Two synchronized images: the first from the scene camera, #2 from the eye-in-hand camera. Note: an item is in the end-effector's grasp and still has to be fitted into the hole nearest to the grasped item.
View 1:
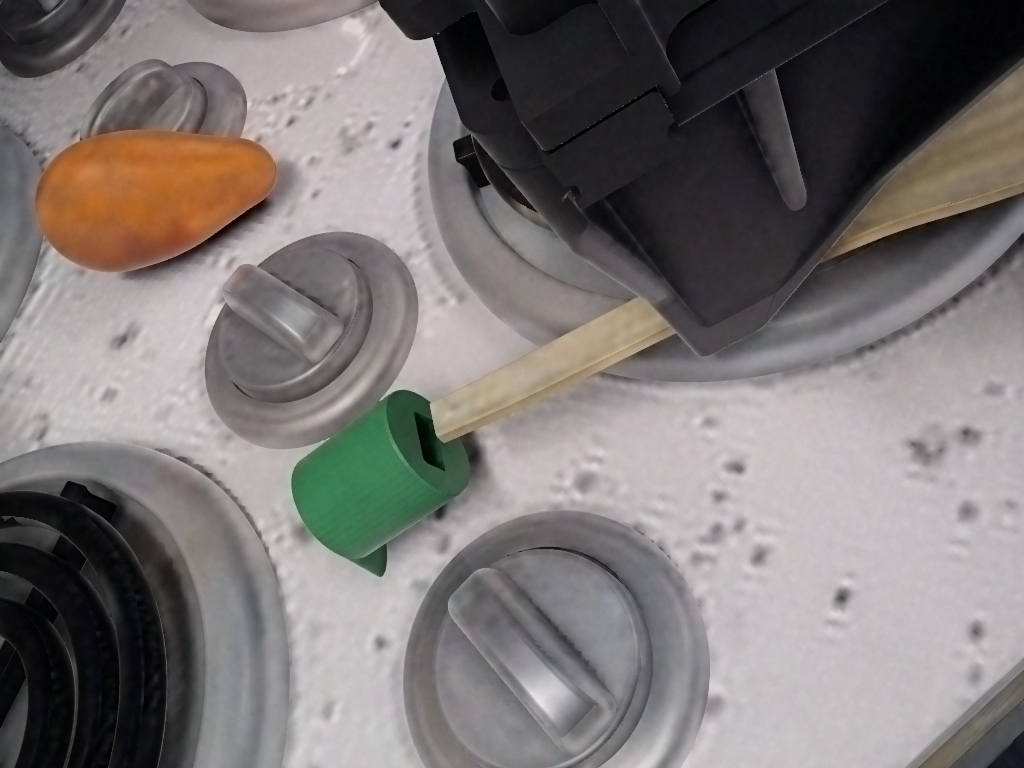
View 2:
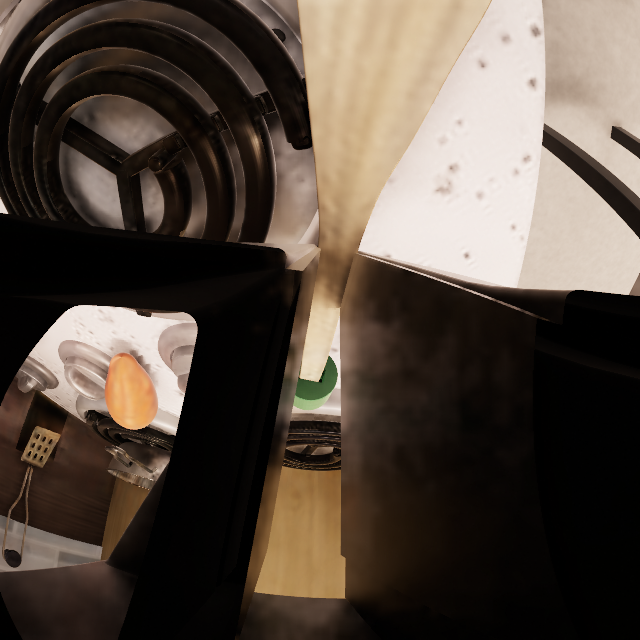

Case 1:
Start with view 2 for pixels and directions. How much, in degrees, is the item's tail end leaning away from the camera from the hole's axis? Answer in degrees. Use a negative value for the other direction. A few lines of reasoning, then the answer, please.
If it were straight, the item would be seen about 15° from end-on
It's seen about 27° from end-on
Its tail end leans 27 - 15 = 12° further from the camera, so its leading end points nearer to the camera
Answer: 12
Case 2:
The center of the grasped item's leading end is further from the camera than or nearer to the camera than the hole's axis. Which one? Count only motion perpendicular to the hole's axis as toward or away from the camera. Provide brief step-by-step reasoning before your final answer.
View 2: leading end at [309, 376], hole at [310, 373]
View 1: leading end at [436, 422], hole at [429, 440]
Let g be the gap along the axis, d the offset away from view 2's camera, and s the offset to the right in view 2
s ≈ -0.1 mm
In view 2 it looks -1.3 mm out along the axis: 0.27 g + 0.96 d = -1.3
In view 1 it looks 2.8 mm out along the axis: 0.88 g + 0.35 d - 0.33 s = 2.8
Solving: g = 4.1 mm, d = -2.5 mm
Answer: nearer
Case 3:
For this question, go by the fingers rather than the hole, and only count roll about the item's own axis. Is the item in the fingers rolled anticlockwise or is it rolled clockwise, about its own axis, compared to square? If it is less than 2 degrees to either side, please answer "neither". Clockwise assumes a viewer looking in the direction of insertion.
clockwise
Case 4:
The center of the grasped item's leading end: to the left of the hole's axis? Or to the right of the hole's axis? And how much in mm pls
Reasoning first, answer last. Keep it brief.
Leading end at [309, 376], hole at [310, 373]
Gap along the axis ≈ 4.1 mm
Pushed straight in, it lands at [309, 379]
Its miss has a component of 0.4 px to the left
Scale that way ≈ 2.55 px/mm
Offset = 0.4 / 2.55 = 0.2 mm
Answer: left, 0.2 mm
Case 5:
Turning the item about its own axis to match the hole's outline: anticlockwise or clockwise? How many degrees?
anticlockwise, 2 degrees
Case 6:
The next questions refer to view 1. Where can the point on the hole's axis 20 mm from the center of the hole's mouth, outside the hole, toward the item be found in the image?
[515, 381]
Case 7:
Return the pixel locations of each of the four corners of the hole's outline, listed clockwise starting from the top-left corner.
[413, 410], [434, 421], [445, 471], [423, 461]
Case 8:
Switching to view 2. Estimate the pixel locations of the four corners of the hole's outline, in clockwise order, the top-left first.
[297, 364], [325, 369], [323, 383], [295, 377]
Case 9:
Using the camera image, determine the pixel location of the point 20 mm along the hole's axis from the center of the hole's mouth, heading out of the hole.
[314, 357]
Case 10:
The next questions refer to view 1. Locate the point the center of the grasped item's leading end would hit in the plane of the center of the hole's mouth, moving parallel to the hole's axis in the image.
[419, 434]
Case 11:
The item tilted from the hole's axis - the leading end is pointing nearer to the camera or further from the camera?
nearer
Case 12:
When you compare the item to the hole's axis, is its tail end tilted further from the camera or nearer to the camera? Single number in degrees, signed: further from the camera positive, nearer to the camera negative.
9
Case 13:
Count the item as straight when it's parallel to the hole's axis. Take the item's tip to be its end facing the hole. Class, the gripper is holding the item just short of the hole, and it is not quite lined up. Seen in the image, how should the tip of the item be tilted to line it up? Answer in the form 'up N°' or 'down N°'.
down 8°
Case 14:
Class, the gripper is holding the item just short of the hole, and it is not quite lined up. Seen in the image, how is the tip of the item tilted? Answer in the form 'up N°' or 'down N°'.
up 8°
